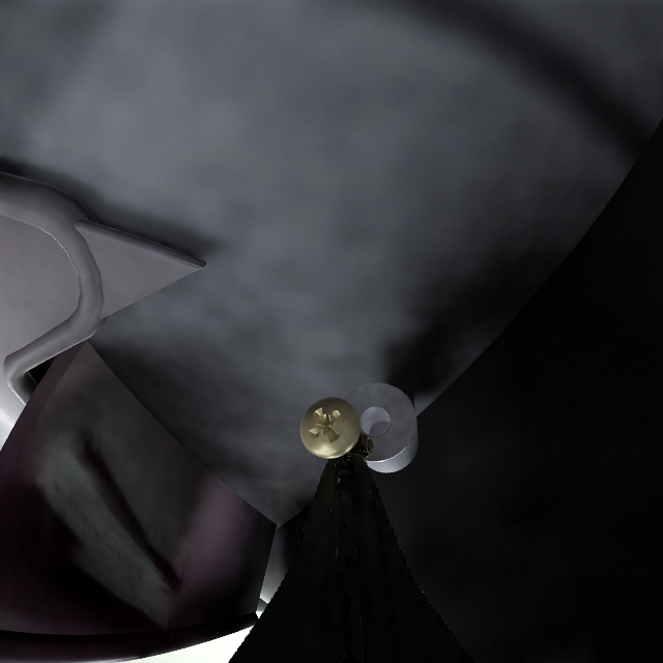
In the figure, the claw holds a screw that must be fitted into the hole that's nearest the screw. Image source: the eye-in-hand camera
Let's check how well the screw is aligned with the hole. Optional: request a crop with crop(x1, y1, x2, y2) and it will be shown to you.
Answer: crop(310, 400, 440, 530)
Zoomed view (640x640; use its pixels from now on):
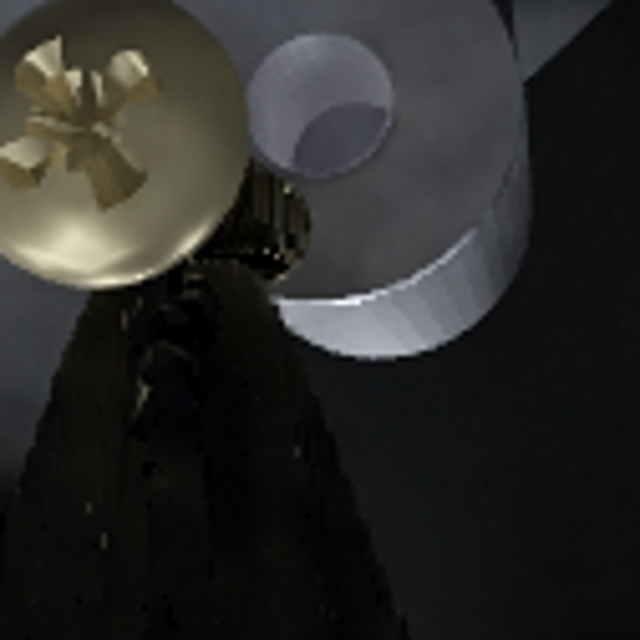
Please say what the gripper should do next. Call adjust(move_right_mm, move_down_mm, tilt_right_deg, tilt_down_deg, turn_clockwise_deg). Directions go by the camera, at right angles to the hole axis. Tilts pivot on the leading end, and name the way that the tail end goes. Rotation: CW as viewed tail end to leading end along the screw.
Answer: adjust(3.3, -7.2, 5, 0, 0)
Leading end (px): (256, 231)
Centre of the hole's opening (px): (319, 104)
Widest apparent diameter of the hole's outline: 149 px
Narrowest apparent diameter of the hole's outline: 140 px
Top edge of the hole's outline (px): (316, 33)
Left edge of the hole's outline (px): (246, 109)
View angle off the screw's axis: 17°
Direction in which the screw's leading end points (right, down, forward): [0.33, 0.45, 0.83]
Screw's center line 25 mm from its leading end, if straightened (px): (148, 130)
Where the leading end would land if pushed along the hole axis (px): (263, 237)
